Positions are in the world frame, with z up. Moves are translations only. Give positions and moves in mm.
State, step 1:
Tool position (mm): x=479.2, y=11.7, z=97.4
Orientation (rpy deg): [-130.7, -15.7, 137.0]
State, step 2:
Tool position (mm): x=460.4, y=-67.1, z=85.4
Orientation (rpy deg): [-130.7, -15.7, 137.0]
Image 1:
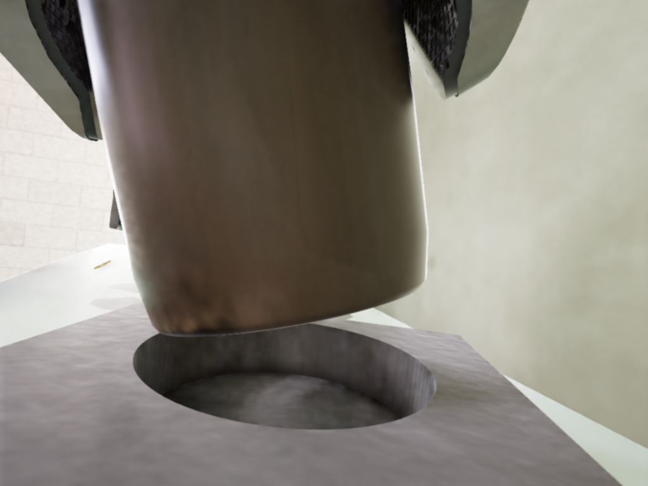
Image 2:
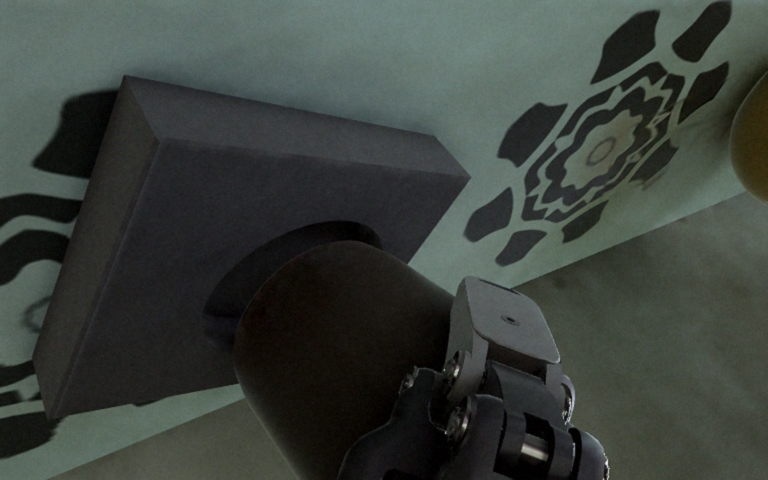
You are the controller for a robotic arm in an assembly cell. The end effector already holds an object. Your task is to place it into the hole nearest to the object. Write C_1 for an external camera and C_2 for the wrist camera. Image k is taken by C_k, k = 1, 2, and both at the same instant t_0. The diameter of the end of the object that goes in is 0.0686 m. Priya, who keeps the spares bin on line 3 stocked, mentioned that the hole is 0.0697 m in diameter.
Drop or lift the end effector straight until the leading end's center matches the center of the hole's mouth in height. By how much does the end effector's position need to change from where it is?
x=0.0, y=0.0, z=-13.1

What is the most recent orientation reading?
[-130.7, -15.7, 137.0]

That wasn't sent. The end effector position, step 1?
x=479.2, y=11.7, z=97.4

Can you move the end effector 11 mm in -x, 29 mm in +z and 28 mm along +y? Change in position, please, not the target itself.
x=-11.0, y=28.0, z=29.0
